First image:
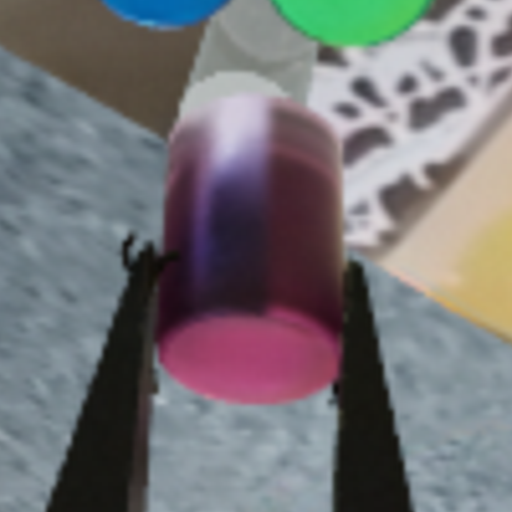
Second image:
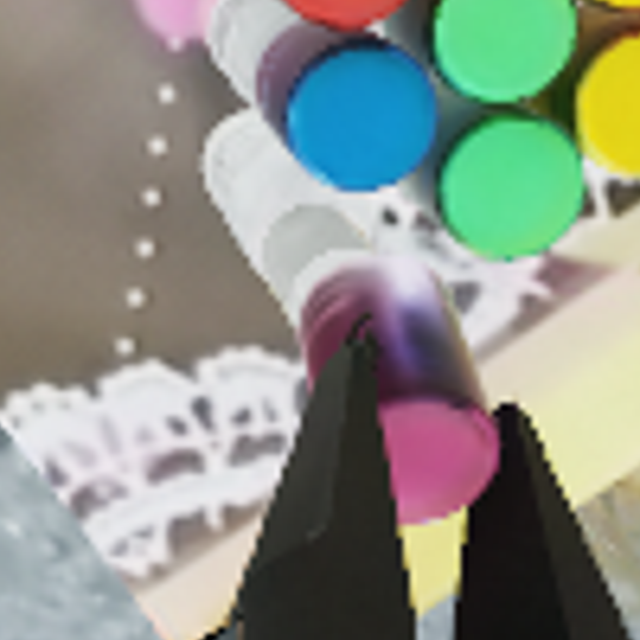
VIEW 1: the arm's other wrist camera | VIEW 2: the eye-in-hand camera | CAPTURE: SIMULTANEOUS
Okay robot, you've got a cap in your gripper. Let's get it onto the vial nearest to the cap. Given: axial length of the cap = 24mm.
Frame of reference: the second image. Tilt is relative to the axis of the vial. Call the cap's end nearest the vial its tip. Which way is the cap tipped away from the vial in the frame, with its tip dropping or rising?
rising

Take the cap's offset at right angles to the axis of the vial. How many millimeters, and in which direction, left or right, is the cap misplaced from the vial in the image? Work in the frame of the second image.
2.2 mm, right
